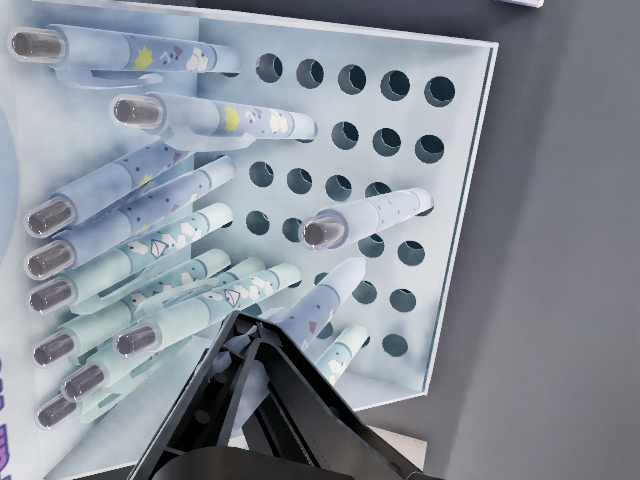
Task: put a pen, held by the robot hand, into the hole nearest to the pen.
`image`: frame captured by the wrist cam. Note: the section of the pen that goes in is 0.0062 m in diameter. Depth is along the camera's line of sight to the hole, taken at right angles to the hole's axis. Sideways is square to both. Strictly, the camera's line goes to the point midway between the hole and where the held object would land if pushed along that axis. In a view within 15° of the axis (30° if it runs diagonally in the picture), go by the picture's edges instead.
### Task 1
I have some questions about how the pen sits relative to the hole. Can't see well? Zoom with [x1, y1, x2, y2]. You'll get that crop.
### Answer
[320, 210, 420, 310]
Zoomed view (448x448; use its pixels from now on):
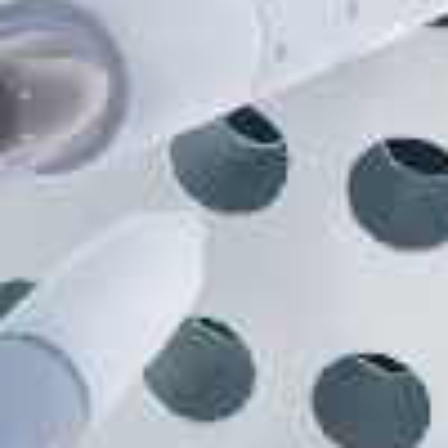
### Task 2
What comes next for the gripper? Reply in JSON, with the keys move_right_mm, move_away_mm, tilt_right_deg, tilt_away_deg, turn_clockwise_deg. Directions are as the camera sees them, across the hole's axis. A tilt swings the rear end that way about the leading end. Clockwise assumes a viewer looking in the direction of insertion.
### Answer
{"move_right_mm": 0.3, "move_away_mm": 0.4, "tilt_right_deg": 5, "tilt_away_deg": 5, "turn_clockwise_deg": 0}
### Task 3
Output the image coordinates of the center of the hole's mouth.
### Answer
(228, 160)
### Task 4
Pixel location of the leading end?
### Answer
(189, 224)
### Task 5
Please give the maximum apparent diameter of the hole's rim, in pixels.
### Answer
124
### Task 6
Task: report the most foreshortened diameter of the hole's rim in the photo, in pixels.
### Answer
113
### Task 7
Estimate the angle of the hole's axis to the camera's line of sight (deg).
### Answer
22.9
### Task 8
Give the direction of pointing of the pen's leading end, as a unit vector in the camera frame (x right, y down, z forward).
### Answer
[0.31, -0.22, 0.93]
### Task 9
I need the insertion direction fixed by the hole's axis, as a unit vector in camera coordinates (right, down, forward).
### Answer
[0.26, -0.33, 0.91]
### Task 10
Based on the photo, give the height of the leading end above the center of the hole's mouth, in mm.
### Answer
17.9
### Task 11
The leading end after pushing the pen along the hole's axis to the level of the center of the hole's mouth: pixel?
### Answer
(227, 155)
